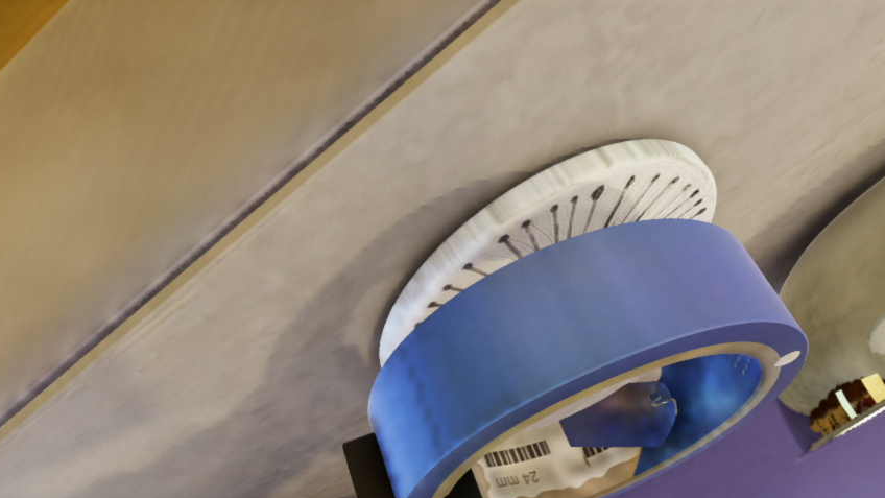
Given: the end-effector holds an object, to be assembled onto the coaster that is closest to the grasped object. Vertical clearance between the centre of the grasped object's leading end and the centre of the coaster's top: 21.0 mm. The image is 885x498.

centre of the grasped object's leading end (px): (562, 363)
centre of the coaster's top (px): (559, 307)
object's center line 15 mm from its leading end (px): (588, 417)
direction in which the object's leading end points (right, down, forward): [-0.36, -0.83, 0.43]
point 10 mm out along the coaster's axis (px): (578, 335)
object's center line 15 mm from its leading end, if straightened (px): (596, 415)
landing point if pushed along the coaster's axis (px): (519, 296)
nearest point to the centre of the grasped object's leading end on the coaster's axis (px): (599, 367)
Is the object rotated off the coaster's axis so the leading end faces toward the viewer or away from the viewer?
away
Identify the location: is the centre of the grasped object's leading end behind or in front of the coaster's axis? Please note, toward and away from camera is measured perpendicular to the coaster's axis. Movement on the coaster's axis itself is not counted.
in front
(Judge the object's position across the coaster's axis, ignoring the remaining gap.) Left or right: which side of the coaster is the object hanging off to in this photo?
left
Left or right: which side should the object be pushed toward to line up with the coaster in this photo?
right
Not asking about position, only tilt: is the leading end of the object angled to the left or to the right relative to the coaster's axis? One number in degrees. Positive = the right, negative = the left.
6.4
